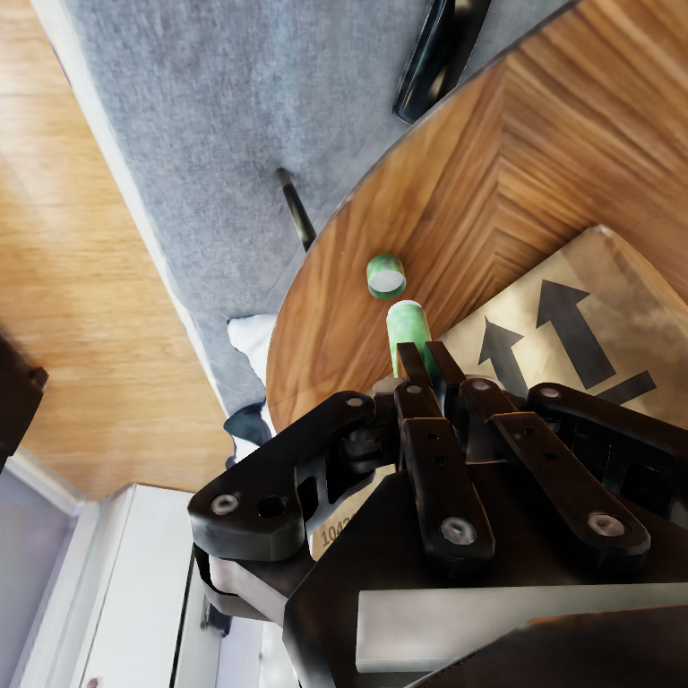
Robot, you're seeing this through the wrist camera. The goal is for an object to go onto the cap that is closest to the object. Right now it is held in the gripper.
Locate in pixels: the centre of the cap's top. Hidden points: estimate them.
[386, 279]
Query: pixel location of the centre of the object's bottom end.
[404, 311]
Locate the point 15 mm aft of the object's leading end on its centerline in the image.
[409, 334]
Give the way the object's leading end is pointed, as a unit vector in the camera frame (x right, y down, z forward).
[-0.04, -0.74, 0.67]
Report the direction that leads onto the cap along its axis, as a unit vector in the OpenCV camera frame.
[-0.04, -0.74, 0.68]
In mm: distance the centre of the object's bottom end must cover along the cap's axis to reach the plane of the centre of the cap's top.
18 mm
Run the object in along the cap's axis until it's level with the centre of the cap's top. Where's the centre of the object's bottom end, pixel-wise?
[399, 286]
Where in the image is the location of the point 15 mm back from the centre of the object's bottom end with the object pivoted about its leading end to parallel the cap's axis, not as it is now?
[409, 334]
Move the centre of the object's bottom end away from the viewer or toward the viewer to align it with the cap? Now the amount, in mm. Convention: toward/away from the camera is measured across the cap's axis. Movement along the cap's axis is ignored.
Toward, 6 mm
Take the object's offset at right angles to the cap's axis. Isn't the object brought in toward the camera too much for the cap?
No
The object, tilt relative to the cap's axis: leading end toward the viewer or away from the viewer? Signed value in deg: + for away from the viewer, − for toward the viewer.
-1
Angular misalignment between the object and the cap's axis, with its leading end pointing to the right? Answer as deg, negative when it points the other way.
0
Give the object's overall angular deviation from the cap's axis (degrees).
1 degree
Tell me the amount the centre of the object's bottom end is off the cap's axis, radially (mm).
8 mm
